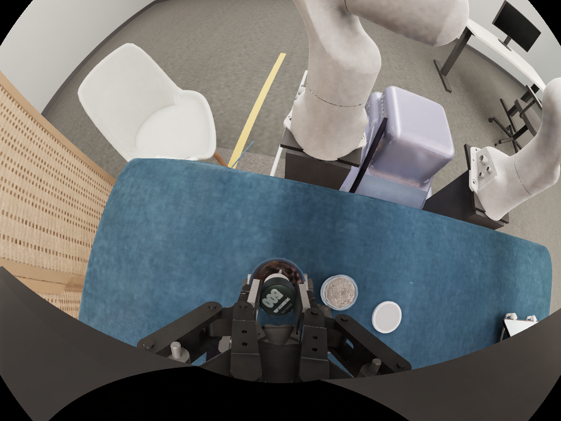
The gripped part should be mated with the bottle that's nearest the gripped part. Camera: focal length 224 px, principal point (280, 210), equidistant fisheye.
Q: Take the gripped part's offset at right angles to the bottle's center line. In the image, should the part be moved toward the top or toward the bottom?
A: Top

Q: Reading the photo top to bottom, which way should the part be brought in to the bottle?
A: Toward the top

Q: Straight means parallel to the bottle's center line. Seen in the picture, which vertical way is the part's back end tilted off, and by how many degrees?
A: Down, 23°

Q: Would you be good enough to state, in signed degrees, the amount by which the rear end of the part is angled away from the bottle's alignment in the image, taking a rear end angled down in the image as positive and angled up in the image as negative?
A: +23°

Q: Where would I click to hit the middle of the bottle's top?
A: (276, 286)

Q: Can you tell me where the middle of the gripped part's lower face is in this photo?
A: (277, 292)

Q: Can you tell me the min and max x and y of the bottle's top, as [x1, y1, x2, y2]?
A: [263, 273, 290, 300]

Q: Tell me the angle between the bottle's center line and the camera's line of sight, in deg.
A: 1

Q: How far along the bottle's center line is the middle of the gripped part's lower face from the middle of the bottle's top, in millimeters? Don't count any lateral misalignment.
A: Can't tell exactly when looking along the axis: roughly 7 to 28 mm. A side view would help.

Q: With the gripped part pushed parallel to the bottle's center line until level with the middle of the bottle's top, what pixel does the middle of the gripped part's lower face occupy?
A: (277, 292)
